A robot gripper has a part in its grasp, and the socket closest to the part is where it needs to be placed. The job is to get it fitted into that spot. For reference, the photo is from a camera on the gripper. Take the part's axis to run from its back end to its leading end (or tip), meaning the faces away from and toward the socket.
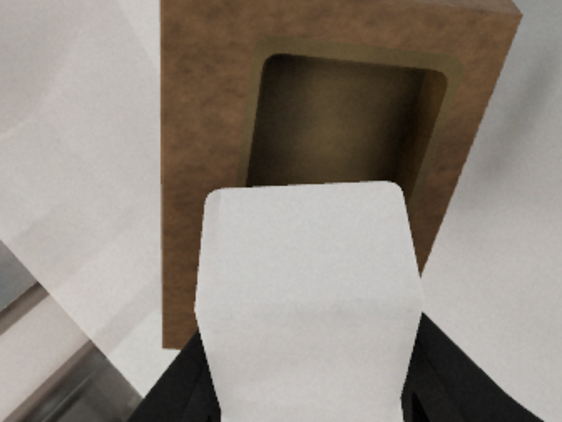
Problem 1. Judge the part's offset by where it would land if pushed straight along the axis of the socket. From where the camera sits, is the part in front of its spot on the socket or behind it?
behind
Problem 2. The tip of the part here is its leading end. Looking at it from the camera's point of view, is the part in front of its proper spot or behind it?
behind
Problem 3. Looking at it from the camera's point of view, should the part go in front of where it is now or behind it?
front
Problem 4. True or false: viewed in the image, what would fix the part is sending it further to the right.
True
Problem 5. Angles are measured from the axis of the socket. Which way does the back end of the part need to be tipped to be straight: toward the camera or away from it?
The back end needs to be tipped toward the camera.
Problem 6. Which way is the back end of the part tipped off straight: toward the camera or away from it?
The back end is tipped away from the camera.
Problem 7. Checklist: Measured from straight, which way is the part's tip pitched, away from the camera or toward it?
The tip is pitched 8.5° toward the camera.
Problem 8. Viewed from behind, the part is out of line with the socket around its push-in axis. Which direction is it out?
Counterclockwise
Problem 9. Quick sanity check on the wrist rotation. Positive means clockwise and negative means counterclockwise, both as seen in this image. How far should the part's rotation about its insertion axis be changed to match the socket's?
9.6°
